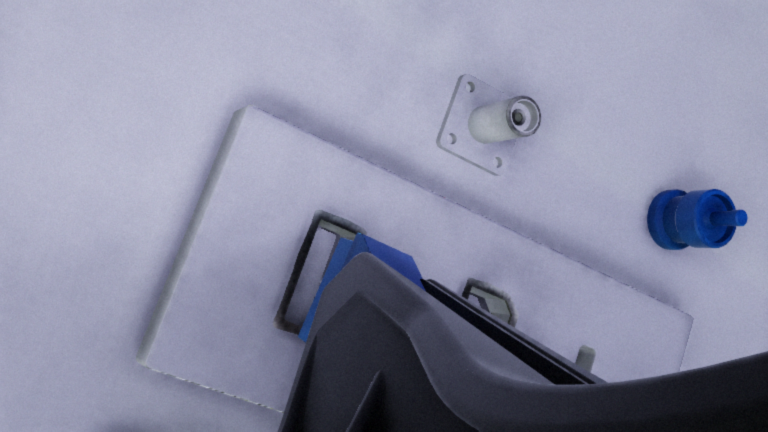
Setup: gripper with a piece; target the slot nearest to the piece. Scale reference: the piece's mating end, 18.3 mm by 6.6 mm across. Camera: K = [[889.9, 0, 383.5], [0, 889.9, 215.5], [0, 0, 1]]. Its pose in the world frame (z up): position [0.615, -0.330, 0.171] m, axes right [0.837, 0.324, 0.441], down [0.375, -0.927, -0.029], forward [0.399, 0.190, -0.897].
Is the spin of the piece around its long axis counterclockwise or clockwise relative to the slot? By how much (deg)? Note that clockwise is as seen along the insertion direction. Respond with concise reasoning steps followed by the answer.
Across its leading end, its midline runs from (314, 343) to (357, 244)
Matched to the slot, that would run from (315, 343) to (356, 243)
So it's rolled about 1° clockwise
Answer: 1° clockwise
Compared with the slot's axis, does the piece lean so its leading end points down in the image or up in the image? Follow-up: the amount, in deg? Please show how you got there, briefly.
Leading end at (336, 293)
10 mm back along its center line: (356, 304)
If it were straight, that would be at (360, 296)
The difference has a component of 7.8 px down in the image
At about 6.3 px/mm, that's 7.8 / 6.3 = 1.2 mm
Its tail end leans asin(1.2 / 10) = 7° that way, so its leading end points up in the image
Answer: 7° up
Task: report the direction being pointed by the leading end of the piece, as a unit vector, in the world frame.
[0.02, 0.13, -0.99]
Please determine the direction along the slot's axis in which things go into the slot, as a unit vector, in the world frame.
[0.00, 0.00, -1.00]
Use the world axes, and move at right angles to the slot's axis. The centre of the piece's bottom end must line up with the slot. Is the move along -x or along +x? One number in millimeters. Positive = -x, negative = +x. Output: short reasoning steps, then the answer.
Move down in the image ≈ -2.8 mm, along [0.25, -0.97, 0.00]
Move farther from the camera ≈ 3.4 mm, along [0.97, 0.25, 0.00]
x: -2.8 × 0.25 + 3.4 × 0.97 = 2.6 mm
Answer: -2.6
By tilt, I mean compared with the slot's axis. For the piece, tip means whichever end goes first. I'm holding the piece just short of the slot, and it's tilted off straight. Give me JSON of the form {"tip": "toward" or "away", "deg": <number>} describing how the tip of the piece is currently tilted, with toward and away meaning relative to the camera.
{"tip": "away", "deg": 3}
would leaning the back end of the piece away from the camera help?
yes
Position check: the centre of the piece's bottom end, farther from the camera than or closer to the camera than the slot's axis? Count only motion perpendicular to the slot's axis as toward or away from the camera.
closer
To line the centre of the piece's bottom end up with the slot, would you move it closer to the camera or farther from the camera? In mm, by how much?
3.4 mm farther
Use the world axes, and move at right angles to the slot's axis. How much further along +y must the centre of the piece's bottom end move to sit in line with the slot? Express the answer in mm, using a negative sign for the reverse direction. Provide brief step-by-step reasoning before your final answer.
Move down in the image ≈ -2.8 mm, along [0.25, -0.97, 0.00]
Move farther from the camera ≈ 3.4 mm, along [0.97, 0.25, 0.00]
y: -2.8 × -0.97 + 3.4 × 0.25 = 3.6 mm
Answer: 3.6
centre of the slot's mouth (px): (321, 276)
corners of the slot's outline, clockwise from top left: (320, 217), (358, 234), (323, 335), (283, 320)
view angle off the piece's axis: 22°
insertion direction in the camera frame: [-0.44, 0.03, 0.90]
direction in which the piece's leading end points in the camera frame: [-0.38, -0.09, 0.92]
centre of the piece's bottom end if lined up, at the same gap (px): (356, 279)
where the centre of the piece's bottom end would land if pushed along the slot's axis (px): (303, 289)
